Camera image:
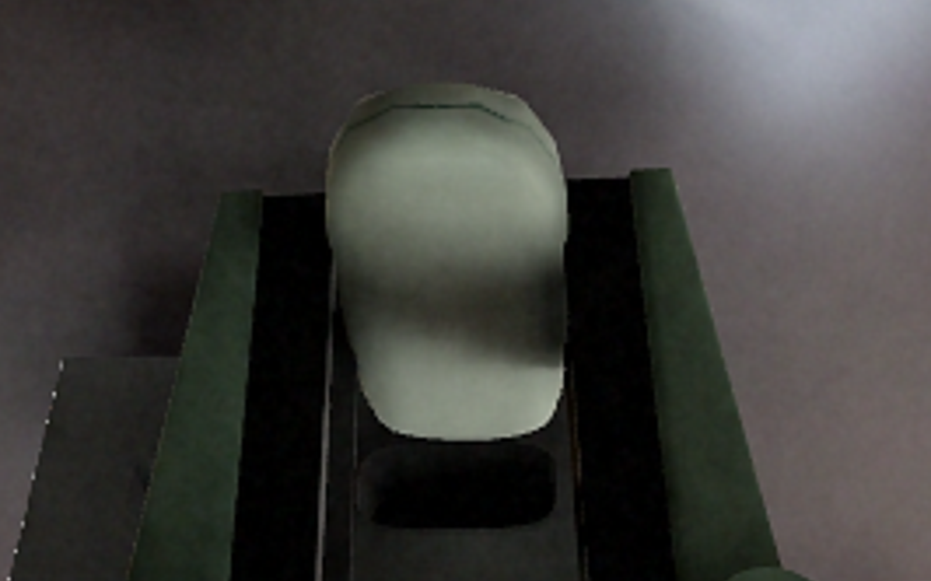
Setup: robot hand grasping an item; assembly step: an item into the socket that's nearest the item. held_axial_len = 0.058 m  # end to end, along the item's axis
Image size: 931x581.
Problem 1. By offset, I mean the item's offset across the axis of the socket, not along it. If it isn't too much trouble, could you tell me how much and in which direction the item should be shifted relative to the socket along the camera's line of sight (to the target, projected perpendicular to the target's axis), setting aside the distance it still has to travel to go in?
4.2 mm toward the camera
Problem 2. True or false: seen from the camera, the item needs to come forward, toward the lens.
True
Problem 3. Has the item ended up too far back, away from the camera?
Yes
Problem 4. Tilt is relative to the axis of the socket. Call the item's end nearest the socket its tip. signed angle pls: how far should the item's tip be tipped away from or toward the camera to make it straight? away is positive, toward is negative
-4°
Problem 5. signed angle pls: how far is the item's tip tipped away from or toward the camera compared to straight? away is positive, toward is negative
+4°
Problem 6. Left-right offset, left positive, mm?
-2.4 mm
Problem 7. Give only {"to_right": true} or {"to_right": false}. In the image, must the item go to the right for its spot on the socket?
{"to_right": false}
